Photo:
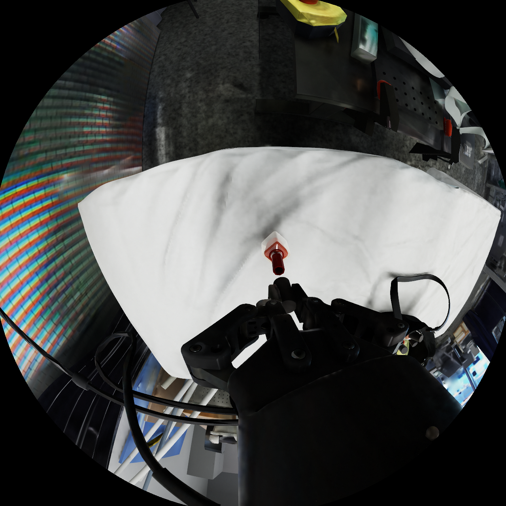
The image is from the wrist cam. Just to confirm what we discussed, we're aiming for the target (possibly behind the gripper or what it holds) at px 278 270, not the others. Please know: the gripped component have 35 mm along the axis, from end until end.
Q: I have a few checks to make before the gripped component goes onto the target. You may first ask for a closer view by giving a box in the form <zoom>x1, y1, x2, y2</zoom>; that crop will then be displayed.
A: <zoom>230, 240, 330, 340</zoom>
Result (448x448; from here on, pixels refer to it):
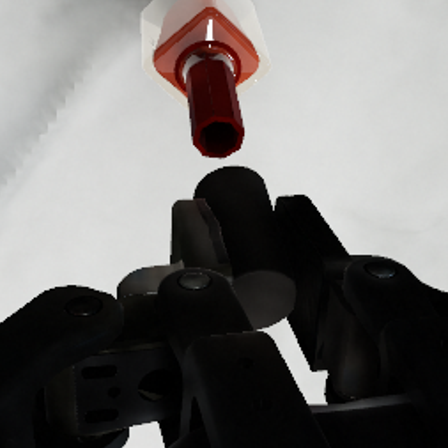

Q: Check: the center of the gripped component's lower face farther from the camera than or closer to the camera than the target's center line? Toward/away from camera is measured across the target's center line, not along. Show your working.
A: Leading end at (229, 195), target at (218, 137)
Gap along the axis ≈ 15.2 mm
Pushed straight on, it lands at (223, 155)
Its miss has a component of 18.3 px farther from the camera
Scale that way ≈ 3.38 px/mm
Offset = 18.3 / 3.38 = 5.4 mm
So: farther

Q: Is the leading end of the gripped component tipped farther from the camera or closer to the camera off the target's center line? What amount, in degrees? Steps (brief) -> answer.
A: If it were straight, the gripped component would be seen about 40° from end-on
It's seen about 38° from end-on
Its back end leans 40 - 38 = 2° closer to the camera, so its leading end points farther from the camera
So: farther, 2 degrees

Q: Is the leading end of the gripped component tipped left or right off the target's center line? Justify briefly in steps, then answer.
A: Leading end at (229, 195)
30 mm back along its center line: (252, 286)
If it were straight, that would be at (243, 290)
The difference has a component of 8.8 px right
At about 5.09 px/mm, that's 8.8 / 5.09 = 1.7 mm
Its back end leans asin(1.7 / 30) = 3° that way, so its leading end points left
So: left

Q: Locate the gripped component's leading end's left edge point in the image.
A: (193, 202)

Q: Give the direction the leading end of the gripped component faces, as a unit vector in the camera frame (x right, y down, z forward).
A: [-0.02, -0.46, 0.89]

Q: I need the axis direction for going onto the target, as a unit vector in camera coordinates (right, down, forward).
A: [0.03, -0.49, 0.87]

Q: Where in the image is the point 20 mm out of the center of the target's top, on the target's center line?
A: (226, 190)
